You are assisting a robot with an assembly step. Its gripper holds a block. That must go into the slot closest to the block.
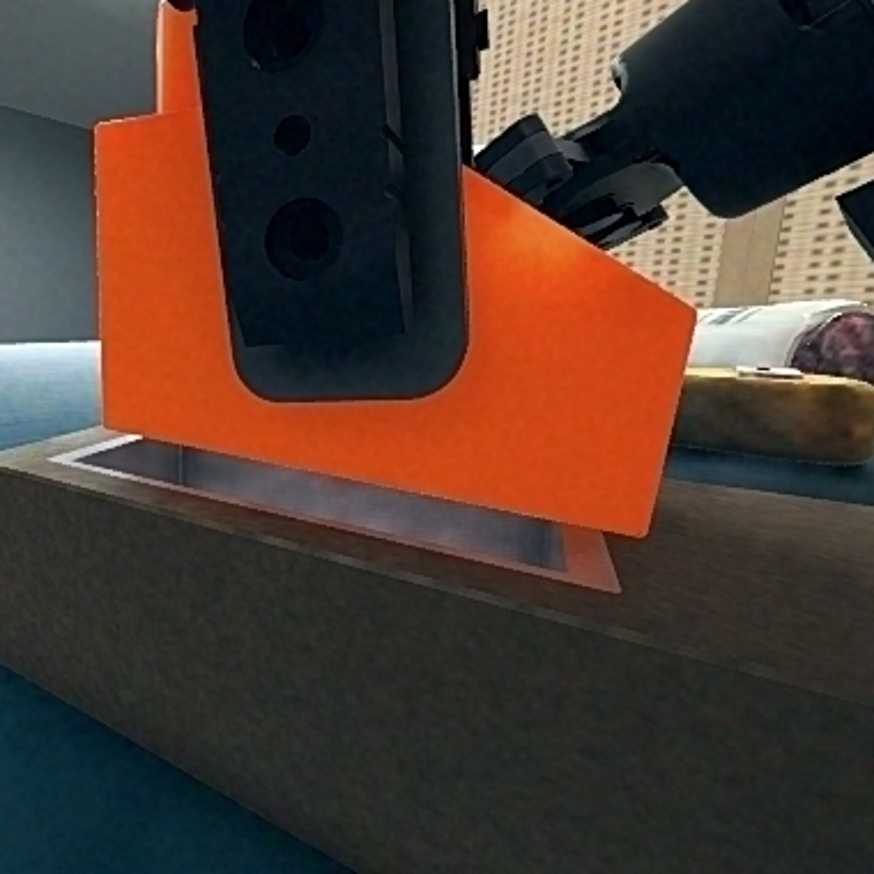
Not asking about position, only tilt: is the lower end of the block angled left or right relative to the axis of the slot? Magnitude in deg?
Left, 1 degree

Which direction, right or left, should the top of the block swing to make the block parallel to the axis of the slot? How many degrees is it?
Left, 1 degree

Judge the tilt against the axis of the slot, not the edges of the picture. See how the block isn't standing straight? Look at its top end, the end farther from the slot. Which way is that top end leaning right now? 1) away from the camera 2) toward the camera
2

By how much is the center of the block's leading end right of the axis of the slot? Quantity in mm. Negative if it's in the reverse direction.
+5.4

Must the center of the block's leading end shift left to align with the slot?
Yes

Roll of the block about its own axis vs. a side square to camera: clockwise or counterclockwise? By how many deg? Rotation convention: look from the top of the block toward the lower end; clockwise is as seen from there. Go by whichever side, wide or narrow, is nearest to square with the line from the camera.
Clockwise, 13 degrees

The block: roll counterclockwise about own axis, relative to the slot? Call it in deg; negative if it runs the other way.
+3

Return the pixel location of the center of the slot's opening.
x=298, y=470

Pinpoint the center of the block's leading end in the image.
x=338, y=438

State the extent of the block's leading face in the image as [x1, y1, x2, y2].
[100, 391, 648, 542]

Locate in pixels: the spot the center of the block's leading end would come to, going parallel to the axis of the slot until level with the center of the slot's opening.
x=336, y=475
